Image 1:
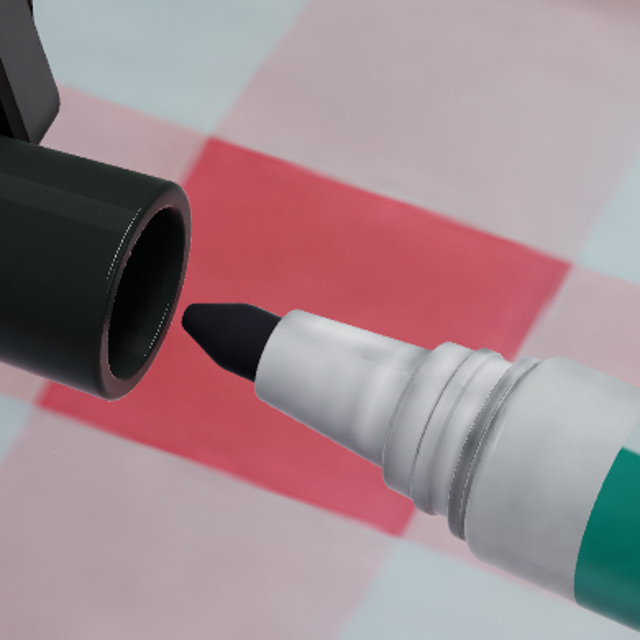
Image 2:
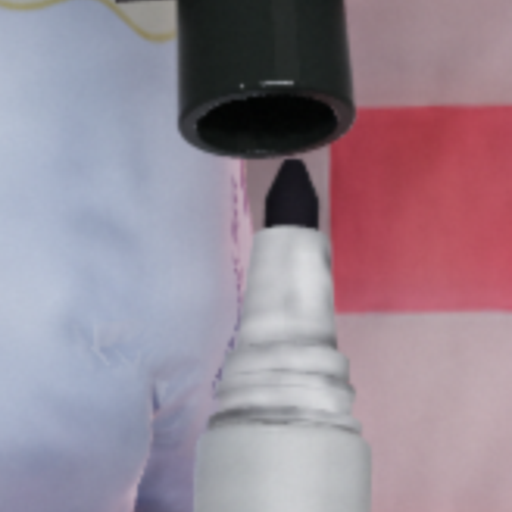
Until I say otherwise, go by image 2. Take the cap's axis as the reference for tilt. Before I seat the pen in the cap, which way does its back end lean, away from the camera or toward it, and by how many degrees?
Away from the camera, by 2.1 degrees.
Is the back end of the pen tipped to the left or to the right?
left
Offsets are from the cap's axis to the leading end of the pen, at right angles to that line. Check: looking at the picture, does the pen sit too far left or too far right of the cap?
Too far right
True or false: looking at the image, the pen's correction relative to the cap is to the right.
False
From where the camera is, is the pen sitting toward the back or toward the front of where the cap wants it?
back
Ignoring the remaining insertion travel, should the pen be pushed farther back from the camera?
No.
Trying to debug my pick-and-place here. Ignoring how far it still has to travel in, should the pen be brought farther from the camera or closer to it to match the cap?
Closer
